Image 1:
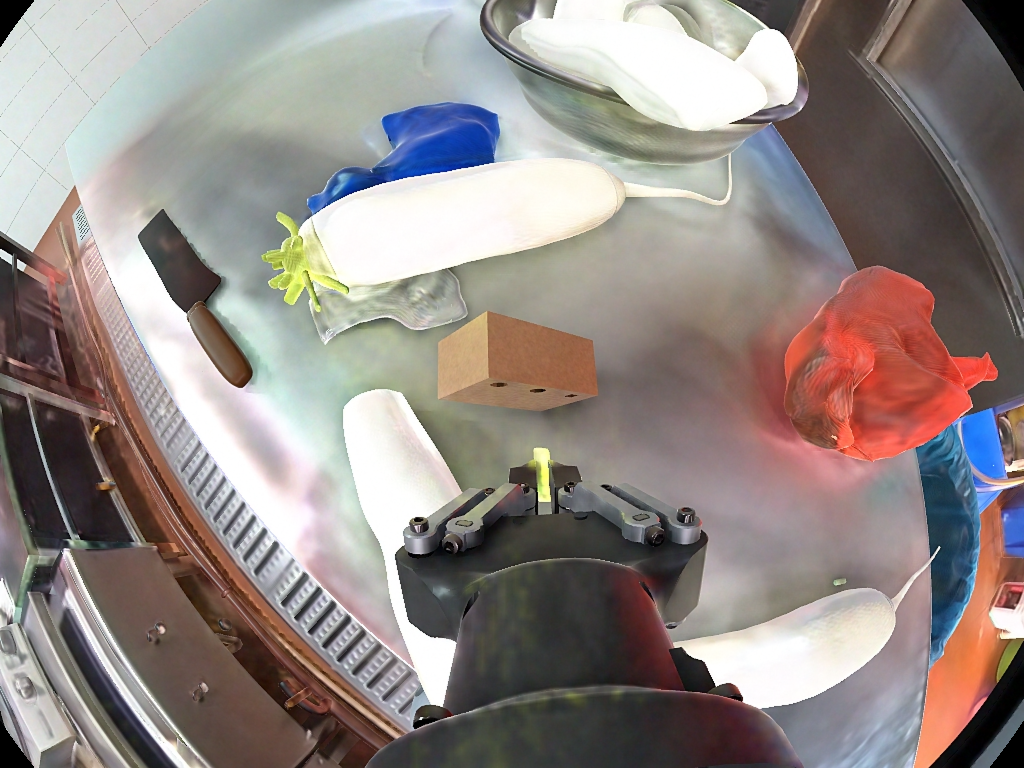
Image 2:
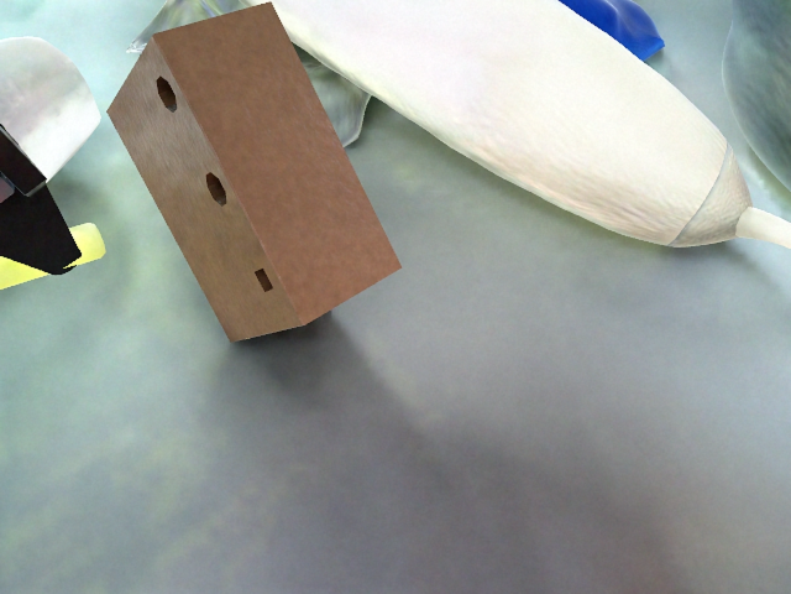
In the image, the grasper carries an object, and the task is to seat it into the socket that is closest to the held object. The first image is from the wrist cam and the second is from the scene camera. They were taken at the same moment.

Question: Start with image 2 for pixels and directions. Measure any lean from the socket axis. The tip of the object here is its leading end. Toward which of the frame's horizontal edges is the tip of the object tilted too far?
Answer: Toward the bottom edge
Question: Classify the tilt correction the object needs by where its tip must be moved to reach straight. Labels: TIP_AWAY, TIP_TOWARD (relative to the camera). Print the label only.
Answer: TIP_TOWARD
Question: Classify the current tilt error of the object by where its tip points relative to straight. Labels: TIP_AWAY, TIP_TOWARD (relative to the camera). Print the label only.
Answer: TIP_AWAY
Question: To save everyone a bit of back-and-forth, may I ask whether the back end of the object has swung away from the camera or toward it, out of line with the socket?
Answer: Toward
